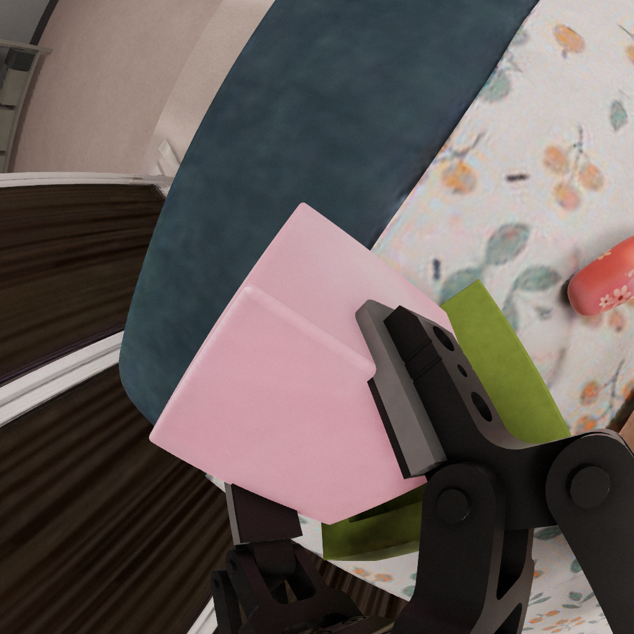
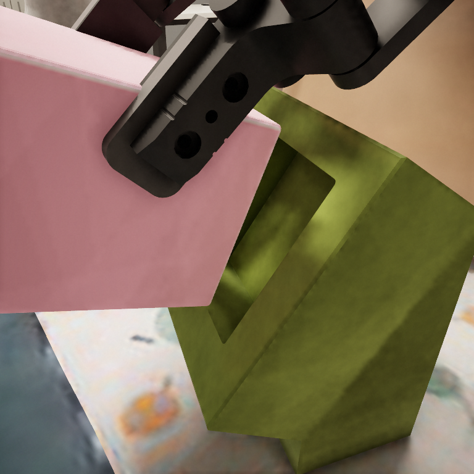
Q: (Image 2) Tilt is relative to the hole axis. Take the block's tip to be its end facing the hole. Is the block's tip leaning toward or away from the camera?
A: It's leaning away from the camera.

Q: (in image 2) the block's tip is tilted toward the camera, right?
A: no

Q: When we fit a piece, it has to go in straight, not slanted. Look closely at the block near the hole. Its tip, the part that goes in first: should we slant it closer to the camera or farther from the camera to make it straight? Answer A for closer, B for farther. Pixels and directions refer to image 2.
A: A

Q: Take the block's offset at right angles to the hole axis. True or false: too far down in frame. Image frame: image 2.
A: False

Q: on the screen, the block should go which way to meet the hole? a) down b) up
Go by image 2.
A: a

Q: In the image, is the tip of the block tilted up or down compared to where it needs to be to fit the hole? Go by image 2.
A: up

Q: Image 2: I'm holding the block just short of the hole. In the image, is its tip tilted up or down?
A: Up

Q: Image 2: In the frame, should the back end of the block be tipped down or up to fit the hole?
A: up

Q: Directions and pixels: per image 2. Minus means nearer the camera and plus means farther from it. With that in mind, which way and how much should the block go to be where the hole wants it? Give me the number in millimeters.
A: -4 mm

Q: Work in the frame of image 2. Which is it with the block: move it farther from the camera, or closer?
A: Move it closer to the camera, 4 mm.

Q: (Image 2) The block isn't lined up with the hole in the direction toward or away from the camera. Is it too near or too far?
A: Too far
